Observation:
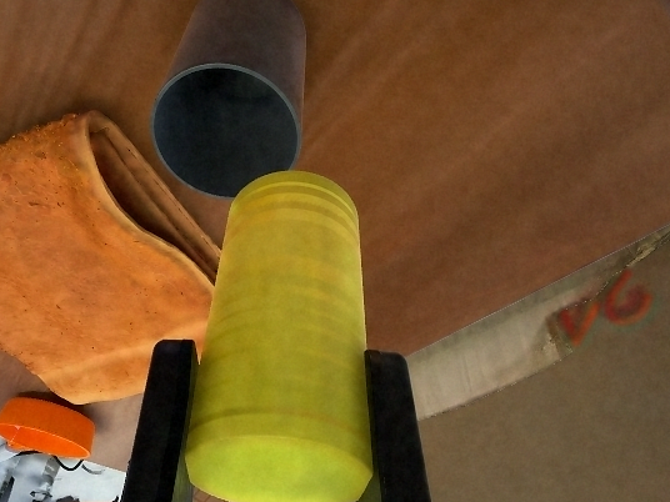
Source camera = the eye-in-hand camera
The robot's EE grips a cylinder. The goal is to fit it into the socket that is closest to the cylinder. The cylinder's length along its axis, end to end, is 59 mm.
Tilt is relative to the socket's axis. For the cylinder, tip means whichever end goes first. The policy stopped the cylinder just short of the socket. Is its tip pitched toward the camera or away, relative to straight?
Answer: Its tip is pitched away from the camera.
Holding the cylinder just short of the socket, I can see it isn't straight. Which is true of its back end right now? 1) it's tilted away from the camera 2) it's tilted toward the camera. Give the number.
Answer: 2
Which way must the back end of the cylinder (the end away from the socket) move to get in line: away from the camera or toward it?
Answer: Away from the camera
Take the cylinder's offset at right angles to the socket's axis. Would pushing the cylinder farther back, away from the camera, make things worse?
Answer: No
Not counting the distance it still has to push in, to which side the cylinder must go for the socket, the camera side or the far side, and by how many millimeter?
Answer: To the far side, 7.3 mm.
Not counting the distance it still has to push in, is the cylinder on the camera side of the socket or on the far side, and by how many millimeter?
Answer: On the camera side, 7.3 mm.
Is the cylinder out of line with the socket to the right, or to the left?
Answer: right
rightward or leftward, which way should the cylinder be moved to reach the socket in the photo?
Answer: leftward
